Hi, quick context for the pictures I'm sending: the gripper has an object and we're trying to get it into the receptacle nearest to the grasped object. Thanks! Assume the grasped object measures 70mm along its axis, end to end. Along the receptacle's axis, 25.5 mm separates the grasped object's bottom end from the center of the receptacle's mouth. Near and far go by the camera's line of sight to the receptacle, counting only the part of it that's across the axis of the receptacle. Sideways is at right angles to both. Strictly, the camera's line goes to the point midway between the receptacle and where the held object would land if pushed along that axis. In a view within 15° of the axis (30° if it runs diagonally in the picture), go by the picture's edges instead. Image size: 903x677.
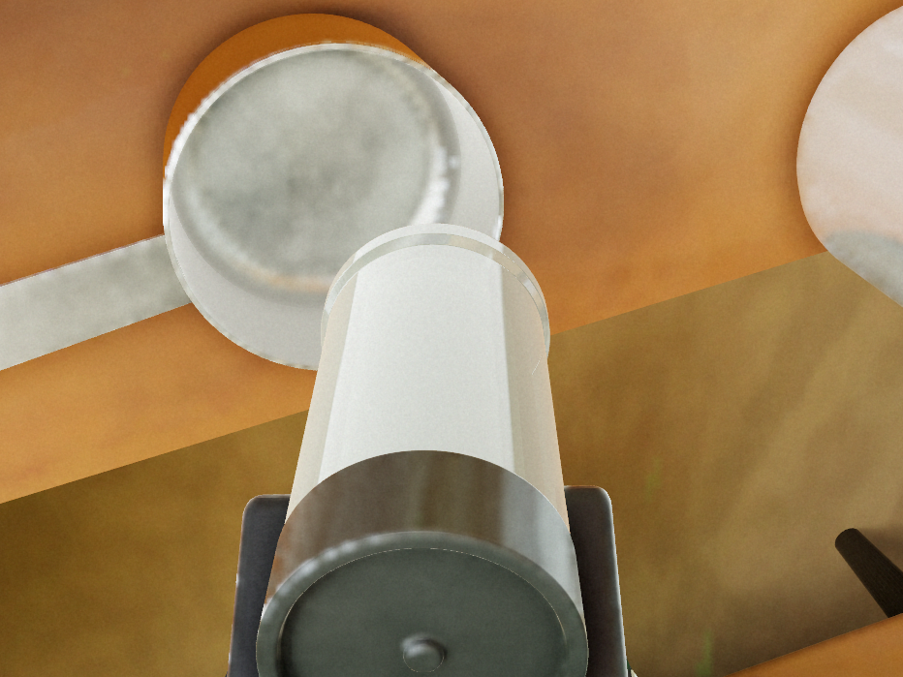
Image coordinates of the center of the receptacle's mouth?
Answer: [340, 219]
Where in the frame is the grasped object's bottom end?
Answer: [436, 328]
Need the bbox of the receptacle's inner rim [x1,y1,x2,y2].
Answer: [169, 49, 499, 365]
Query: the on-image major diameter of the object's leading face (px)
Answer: 225 px
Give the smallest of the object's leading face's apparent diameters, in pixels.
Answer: 200 px
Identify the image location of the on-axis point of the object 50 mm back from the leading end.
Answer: [428, 536]
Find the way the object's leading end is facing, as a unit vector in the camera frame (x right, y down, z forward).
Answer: [-0.03, -0.54, 0.84]
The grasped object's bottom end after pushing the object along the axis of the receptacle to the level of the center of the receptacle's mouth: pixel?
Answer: [401, 262]
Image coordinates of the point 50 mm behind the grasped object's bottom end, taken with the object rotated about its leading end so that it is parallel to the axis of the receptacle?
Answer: [538, 520]
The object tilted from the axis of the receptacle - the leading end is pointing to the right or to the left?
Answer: Right
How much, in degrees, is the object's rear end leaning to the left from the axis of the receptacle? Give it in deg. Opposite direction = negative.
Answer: 13.5
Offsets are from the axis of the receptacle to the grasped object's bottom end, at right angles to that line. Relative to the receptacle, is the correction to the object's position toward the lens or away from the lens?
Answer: Toward the lens
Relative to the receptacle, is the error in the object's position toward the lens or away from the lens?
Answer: Away from the lens
